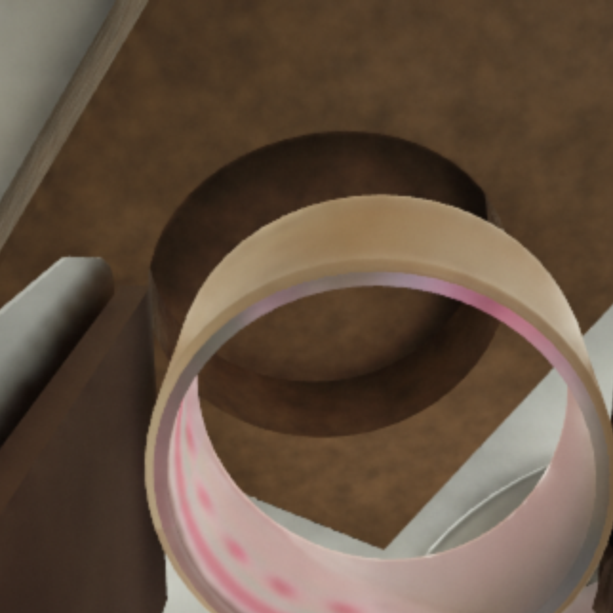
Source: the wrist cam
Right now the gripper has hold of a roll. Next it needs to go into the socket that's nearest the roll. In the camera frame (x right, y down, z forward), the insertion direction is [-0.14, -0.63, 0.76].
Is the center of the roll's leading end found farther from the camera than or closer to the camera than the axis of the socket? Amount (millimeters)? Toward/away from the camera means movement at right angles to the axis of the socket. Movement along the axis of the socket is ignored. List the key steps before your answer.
Leading end at [379, 398], socket at [330, 300]
Gap along the axis ≈ 29.6 mm
Pushed straight in, it lands at [329, 206]
Its miss has a component of 91.3 px closer to the camera
Scale that way ≈ 8.57 px/mm
Offset = 91.3 / 8.57 = 10.7 mm
Answer: 10.7 mm closer
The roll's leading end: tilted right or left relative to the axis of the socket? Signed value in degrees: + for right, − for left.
+7
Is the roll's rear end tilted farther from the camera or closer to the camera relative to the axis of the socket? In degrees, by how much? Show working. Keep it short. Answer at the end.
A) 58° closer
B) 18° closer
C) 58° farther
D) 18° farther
Leading end at [379, 398]
10 mm back along its center line: [377, 453]
If it were straight, that would be at [402, 486]
The difference has a component of 32.3 px closer to the camera
At about 10.34 px/mm, that's 32.3 / 10.34 = 3.1 mm
Its rear end leans asin(3.1 / 10) = 18° that way, so its leading end points farther from the camera
Answer: B
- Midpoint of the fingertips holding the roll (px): [380, 448]
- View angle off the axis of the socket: 35°
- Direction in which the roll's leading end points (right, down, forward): [0.04, -0.39, 0.92]
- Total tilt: 19°
